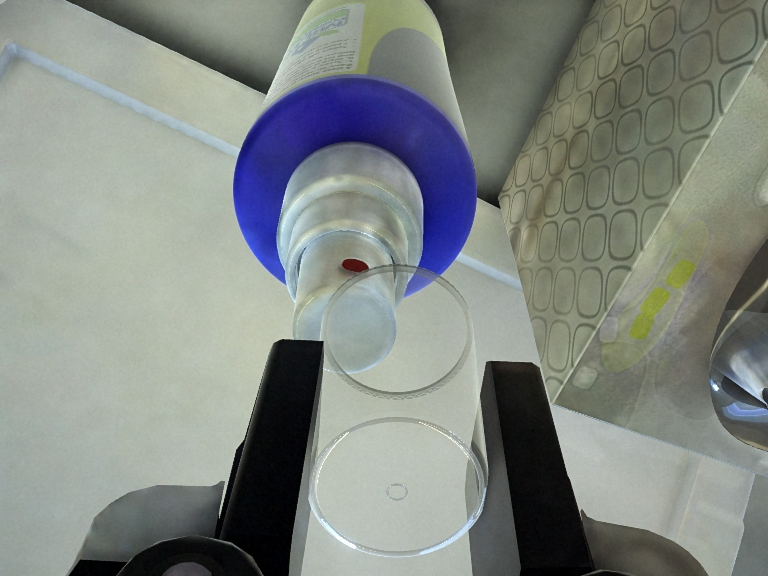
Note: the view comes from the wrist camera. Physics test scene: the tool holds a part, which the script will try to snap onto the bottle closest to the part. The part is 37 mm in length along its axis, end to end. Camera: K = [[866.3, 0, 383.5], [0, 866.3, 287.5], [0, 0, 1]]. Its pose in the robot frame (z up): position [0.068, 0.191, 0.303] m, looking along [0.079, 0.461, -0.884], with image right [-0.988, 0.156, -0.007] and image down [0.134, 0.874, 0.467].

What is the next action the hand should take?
Move the part 8 mm to the left. Then slide it straight on.
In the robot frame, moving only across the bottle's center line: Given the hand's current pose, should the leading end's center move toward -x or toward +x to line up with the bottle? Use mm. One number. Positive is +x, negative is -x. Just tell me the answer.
8
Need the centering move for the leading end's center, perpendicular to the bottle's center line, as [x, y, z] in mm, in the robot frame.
[8.1, -0.7, 0.0]
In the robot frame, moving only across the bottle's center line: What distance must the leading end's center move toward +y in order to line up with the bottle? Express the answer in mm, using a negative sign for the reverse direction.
-1
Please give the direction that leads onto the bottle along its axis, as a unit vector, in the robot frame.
[0.00, 0.00, -1.00]
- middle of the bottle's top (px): [343, 332]
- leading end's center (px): [396, 332]
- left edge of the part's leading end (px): [320, 329]
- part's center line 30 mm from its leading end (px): [396, 454]
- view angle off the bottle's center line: 31.0 degrees
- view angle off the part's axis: 29.3 degrees
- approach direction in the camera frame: [0.01, -0.47, 0.88]
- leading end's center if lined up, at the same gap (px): [343, 335]
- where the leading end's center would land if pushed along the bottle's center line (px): [396, 329]
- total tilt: 1.6 degrees
